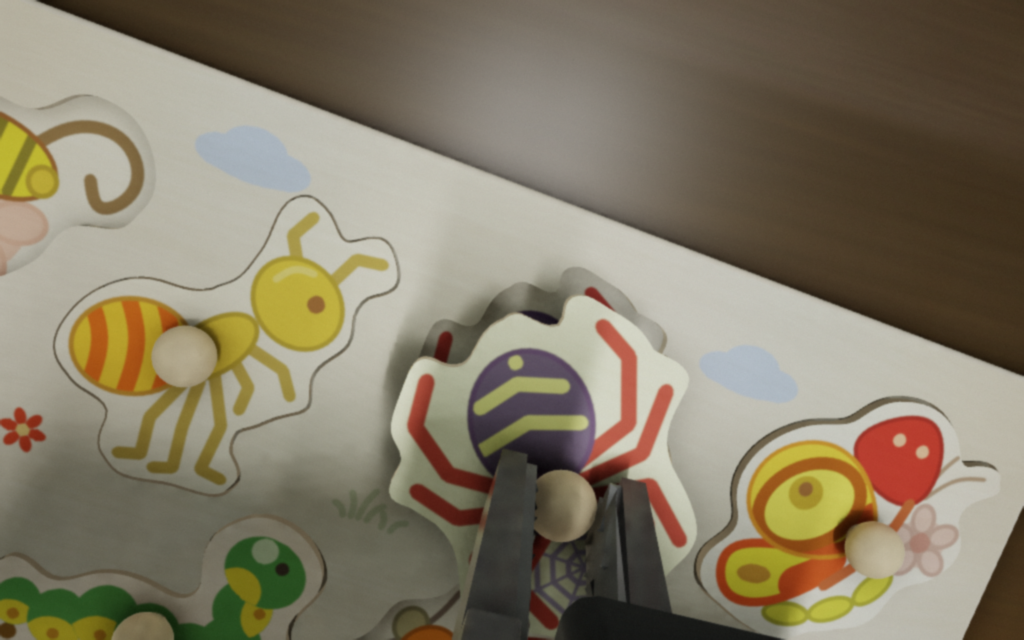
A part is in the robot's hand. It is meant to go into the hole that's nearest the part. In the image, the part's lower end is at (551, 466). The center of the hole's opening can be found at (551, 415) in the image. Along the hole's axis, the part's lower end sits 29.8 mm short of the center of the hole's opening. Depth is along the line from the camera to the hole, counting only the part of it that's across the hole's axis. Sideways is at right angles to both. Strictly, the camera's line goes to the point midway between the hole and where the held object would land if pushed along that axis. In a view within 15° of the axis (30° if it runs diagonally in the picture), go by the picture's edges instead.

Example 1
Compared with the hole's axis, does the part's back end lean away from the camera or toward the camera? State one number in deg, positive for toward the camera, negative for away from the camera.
3
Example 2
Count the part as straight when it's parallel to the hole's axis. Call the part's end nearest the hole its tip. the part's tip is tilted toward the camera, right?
no
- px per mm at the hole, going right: 4.5
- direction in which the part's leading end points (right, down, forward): [-0.06, -0.11, 0.99]
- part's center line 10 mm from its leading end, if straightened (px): (558, 484)
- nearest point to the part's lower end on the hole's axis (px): (571, 457)
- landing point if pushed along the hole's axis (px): (533, 423)
